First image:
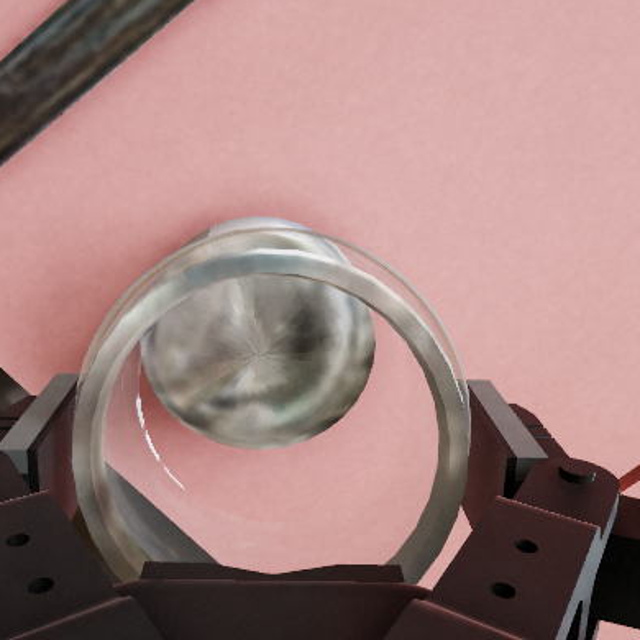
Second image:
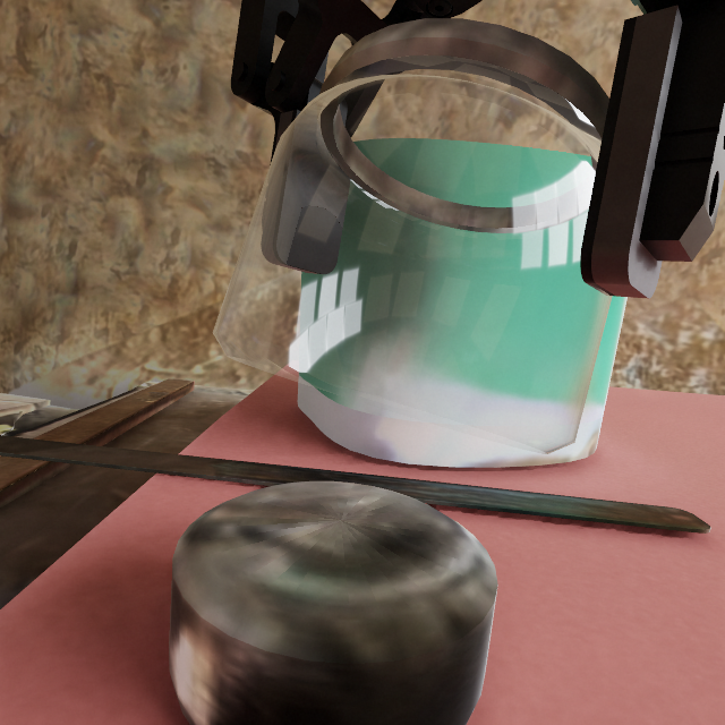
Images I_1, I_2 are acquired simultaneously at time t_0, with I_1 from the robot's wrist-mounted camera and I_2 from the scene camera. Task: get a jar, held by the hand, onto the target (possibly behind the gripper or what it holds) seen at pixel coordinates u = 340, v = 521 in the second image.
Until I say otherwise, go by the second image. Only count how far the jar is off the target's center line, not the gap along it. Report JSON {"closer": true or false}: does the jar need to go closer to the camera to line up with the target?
{"closer": false}
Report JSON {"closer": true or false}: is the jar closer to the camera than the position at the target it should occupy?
{"closer": true}
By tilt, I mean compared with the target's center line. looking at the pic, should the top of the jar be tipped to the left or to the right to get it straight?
left
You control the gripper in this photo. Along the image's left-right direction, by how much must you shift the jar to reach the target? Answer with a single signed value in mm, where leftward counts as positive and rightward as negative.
+7 mm
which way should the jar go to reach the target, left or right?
left
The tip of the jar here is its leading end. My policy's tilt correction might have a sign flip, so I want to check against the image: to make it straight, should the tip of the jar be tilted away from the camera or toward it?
The tip should be tilted away from the camera.
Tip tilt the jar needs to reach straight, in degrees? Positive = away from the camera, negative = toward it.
+14°
